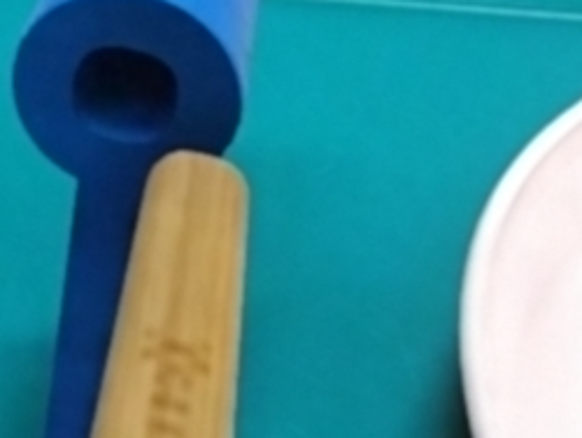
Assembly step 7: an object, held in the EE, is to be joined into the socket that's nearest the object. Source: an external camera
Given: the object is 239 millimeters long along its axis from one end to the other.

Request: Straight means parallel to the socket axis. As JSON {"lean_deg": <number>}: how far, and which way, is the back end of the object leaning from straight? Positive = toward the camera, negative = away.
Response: {"lean_deg": 2}

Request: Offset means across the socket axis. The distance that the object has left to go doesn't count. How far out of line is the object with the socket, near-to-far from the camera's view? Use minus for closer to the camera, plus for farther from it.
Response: +1.6 mm

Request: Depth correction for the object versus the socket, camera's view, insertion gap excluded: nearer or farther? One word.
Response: nearer

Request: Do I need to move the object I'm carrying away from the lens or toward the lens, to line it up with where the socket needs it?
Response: I need to move it toward the lens.

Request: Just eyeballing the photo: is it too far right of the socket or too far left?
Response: It's too far right.

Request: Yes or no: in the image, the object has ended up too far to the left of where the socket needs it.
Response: No
